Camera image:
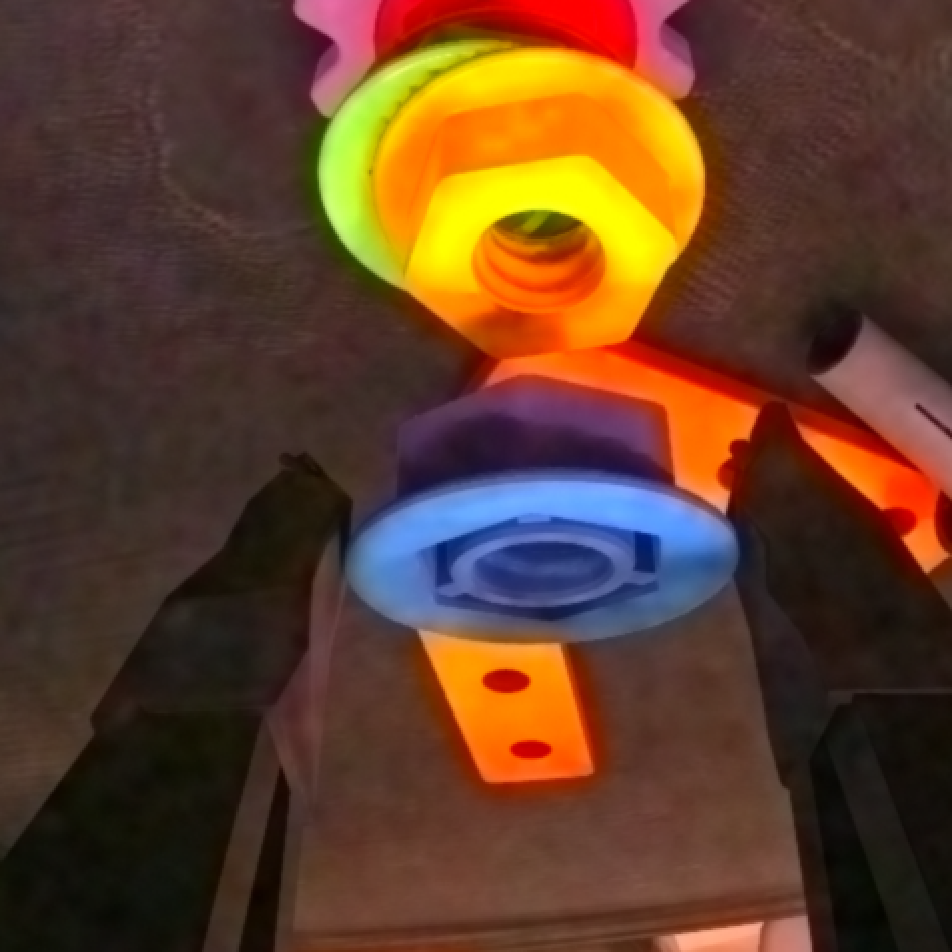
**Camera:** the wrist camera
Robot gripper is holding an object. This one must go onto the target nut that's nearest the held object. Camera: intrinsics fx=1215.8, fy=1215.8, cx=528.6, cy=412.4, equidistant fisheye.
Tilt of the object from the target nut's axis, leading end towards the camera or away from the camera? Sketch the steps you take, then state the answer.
If it were straight, the object would be seen about 49° from end-on
It's seen about 61° from end-on
Its tail end leans 61 - 49 = 12° away from the camera, so its leading end points towards the camera
So: towards
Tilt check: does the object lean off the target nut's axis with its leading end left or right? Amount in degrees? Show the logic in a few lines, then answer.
Leading end at (537, 451)
10 mm back along its center line: (541, 550)
If it were straight, that would be at (537, 539)
The difference has a component of 3.5 px right
At about 11.4 px/mm, that's 3.5 / 11.4 = 0.3 mm
Its tail end leans asin(0.3 / 10) = 2° that way, so its leading end points left
So: 2° left
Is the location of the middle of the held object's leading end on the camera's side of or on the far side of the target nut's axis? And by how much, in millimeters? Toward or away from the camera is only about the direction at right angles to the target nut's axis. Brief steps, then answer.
Leading end at (537, 451), target nut at (538, 264)
Gap along the axis ≈ 15.3 mm
Pushed straight on, it lands at (537, 336)
Its miss has a component of 72.4 px away from the camera
Scale that way ≈ 7.53 px/mm
Offset = 72.4 / 7.53 = 9.6 mm
So: 9.6 mm to the far side
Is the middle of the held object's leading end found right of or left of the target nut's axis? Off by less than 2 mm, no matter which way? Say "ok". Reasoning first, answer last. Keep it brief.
Leading end at (537, 451), target nut at (538, 264)
Gap along the axis ≈ 15.3 mm
Pushed straight on, it lands at (537, 336)
Its miss has a component of 1.7 px left
Scale that way ≈ 10.19 px/mm
Offset = 1.7 / 10.19 = 0.2 mm
So: ok
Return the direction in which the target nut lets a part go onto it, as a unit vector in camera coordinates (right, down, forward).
[0.00, -0.74, 0.68]
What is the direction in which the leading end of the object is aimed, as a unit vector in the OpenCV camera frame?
[-0.03, -0.85, 0.52]
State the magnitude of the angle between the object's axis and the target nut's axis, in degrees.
11
